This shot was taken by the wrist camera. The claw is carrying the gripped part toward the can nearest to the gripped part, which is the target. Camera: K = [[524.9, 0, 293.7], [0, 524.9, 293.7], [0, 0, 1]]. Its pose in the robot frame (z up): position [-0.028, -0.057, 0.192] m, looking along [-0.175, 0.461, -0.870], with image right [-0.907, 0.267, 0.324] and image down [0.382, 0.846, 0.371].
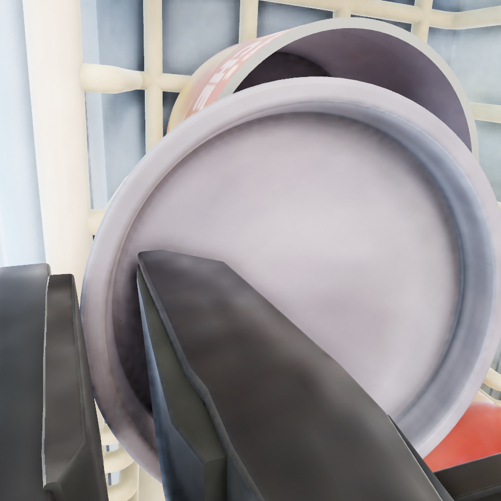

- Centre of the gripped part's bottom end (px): (303, 303)
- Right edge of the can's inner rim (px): (470, 181)
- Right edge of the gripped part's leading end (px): (461, 281)
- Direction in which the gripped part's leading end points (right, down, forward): [-0.33, -0.26, 0.91]
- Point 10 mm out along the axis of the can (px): (368, 201)
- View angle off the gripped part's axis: 26°
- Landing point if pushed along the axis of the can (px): (258, 252)
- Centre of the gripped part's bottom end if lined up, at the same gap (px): (415, 223)

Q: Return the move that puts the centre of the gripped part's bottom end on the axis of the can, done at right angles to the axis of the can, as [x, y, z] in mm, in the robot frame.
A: [-21.5, -5.5, 0.0]

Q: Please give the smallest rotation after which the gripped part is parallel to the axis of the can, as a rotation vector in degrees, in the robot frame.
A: [-6, 2, 0]

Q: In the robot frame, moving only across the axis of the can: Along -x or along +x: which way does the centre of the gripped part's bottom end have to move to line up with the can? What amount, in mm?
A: 21.5 mm -x

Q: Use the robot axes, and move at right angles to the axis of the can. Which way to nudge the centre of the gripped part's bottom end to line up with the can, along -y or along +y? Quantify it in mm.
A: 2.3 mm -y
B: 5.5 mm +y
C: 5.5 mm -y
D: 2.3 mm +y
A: C

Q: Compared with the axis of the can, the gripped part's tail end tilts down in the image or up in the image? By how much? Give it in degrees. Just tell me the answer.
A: 7° up

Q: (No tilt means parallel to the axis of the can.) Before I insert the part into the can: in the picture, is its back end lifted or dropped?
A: Lifted

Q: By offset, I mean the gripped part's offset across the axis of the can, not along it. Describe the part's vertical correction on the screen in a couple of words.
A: Move it up

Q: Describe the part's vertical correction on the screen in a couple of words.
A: Move it up
